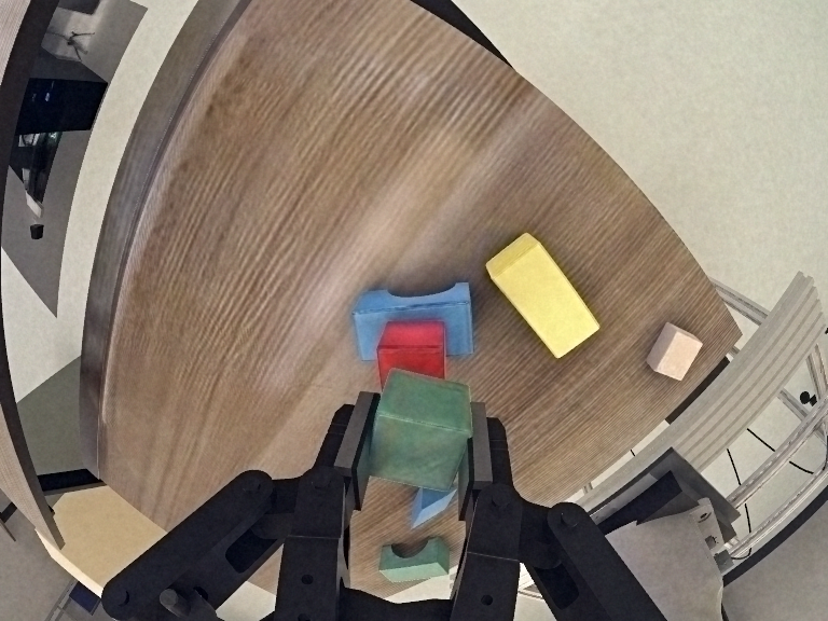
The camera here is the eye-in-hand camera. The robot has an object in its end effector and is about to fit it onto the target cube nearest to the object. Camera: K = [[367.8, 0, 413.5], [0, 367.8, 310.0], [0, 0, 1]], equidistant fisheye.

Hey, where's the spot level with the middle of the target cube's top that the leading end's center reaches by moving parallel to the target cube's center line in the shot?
[425, 374]
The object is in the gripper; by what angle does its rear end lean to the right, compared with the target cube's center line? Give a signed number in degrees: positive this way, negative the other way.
-1
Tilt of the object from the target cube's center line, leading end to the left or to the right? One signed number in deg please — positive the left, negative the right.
-1
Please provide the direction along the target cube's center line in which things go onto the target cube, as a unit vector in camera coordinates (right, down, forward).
[0.08, -0.38, 0.92]
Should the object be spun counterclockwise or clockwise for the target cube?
Counterclockwise
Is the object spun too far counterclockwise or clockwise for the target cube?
Clockwise
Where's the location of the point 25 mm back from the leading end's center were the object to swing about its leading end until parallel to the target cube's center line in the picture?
[417, 451]
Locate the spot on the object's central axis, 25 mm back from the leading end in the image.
[416, 450]
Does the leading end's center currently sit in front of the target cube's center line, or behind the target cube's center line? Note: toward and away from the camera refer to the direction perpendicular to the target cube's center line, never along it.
In front
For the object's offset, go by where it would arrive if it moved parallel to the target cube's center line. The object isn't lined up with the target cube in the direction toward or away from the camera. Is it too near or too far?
Too near
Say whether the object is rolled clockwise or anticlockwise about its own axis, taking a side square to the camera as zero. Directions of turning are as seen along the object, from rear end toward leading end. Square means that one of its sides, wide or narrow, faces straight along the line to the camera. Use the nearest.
Clockwise
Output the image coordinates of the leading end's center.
[422, 406]
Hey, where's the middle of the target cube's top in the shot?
[411, 377]
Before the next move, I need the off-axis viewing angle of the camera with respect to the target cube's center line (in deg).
33°
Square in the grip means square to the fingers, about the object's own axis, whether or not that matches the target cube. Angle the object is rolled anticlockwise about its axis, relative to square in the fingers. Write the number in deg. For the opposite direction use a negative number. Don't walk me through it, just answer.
-9
